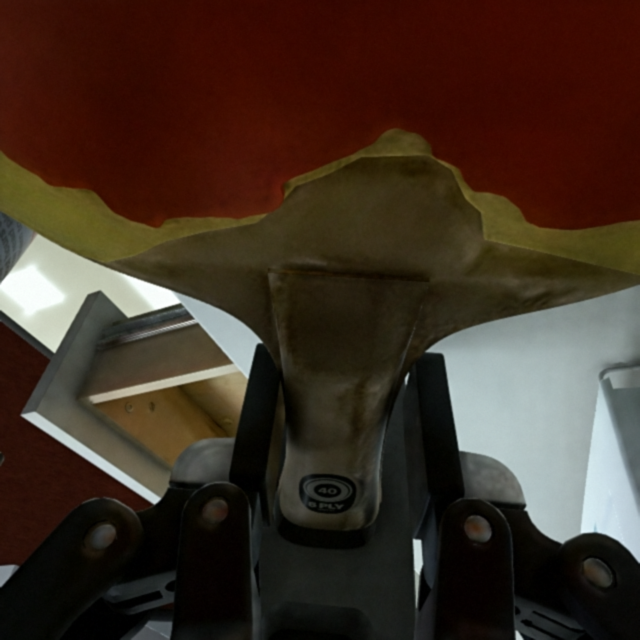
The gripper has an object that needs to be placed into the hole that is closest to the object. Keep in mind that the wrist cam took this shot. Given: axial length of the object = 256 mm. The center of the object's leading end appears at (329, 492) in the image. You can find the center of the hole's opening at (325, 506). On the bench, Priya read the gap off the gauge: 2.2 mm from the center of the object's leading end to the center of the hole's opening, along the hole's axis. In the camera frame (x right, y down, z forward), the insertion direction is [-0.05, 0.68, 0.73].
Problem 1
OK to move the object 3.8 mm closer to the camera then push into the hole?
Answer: Yes. It's already straight, so go ahead.
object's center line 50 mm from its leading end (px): (339, 414)
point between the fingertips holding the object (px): (347, 371)
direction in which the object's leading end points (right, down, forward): [-0.04, 0.65, 0.75]
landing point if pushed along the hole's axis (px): (329, 495)
